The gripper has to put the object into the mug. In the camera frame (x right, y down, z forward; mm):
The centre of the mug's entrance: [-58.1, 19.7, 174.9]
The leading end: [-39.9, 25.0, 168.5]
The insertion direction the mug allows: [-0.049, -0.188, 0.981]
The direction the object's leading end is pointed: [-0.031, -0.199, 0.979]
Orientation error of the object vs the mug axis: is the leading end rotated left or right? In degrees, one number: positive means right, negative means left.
1
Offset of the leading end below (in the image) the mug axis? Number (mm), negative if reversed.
4.0
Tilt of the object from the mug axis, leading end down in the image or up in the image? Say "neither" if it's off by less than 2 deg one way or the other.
neither
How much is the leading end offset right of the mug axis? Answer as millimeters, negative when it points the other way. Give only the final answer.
17.7
